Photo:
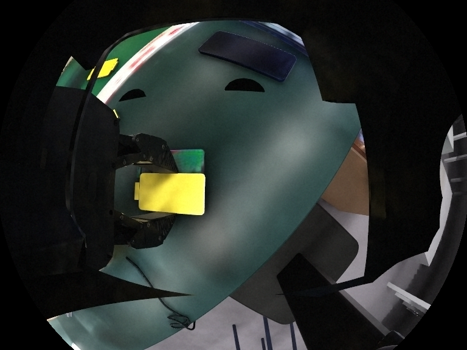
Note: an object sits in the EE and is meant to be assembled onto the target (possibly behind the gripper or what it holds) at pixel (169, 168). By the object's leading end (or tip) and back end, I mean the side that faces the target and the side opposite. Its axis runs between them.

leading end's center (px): (169, 192)
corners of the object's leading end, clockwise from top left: (140, 173), (205, 173), (204, 215), (139, 209)
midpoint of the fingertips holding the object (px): (169, 192)
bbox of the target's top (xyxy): [140, 148, 204, 188]
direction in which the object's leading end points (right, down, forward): [0.05, 0.13, 0.99]

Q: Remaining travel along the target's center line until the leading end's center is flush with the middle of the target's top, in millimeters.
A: Can't tell exactly at this size: about 0 to 15 mm. A closer look would help.
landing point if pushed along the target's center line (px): (171, 192)

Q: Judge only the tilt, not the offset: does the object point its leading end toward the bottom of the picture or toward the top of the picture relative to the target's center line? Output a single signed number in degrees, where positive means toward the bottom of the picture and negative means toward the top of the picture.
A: +1

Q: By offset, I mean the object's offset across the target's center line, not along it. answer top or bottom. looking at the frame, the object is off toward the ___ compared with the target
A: bottom

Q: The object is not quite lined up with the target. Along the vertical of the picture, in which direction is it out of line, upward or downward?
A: Downward

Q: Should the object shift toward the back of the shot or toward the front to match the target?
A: Toward the back

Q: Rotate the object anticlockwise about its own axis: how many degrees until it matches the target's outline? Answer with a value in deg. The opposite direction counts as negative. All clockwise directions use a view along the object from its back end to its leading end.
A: 0
